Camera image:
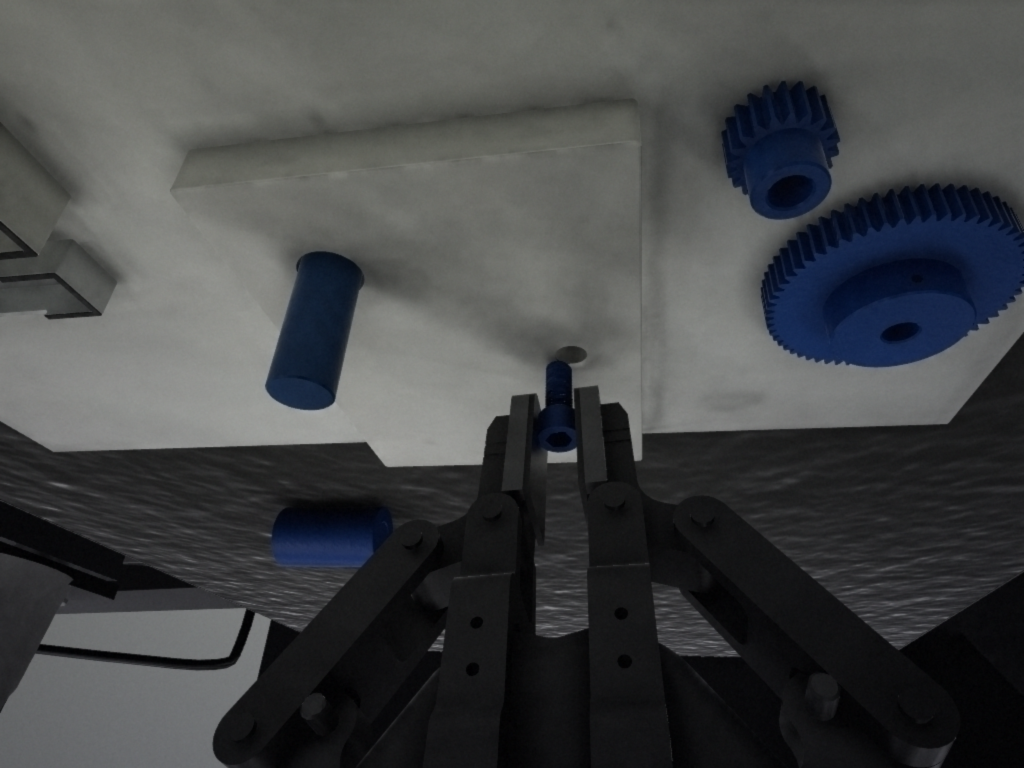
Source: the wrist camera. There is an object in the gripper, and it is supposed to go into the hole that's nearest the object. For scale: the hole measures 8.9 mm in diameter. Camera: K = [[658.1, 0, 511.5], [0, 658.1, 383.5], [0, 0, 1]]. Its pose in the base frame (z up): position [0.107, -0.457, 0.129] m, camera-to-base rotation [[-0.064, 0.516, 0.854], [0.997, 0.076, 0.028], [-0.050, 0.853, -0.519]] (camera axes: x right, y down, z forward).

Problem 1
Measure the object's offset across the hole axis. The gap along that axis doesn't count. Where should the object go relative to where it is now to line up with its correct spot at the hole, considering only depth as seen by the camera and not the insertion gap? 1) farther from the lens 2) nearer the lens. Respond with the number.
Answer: 2
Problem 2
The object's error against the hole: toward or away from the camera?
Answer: Away
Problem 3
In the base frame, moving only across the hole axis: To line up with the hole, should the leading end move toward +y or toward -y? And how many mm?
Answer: 3.1 mm +y
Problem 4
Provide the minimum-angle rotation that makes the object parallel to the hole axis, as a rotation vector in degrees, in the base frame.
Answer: [0, 11, 0]
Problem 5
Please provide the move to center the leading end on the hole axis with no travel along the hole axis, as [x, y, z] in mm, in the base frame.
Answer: [-4.4, 3.1, 0.0]
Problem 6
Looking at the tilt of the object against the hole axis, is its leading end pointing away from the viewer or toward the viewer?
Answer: Away
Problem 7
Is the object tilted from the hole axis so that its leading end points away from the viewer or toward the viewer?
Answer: Away
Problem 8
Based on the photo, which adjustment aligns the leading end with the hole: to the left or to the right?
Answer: Right
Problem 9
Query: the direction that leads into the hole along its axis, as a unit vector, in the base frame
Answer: [0.00, 0.00, -1.00]
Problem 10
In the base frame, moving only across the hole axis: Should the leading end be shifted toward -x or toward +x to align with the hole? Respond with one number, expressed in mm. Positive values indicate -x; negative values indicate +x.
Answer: 4.4
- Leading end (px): (558, 369)
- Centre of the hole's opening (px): (571, 355)
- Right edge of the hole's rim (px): (586, 355)
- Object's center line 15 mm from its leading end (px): (558, 407)
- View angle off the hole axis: 56 degrees
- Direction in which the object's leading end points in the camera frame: [0.04, -0.74, 0.67]
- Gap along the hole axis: 2.3 mm
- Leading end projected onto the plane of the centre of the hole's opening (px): (558, 362)
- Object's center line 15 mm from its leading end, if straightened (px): (558, 413)
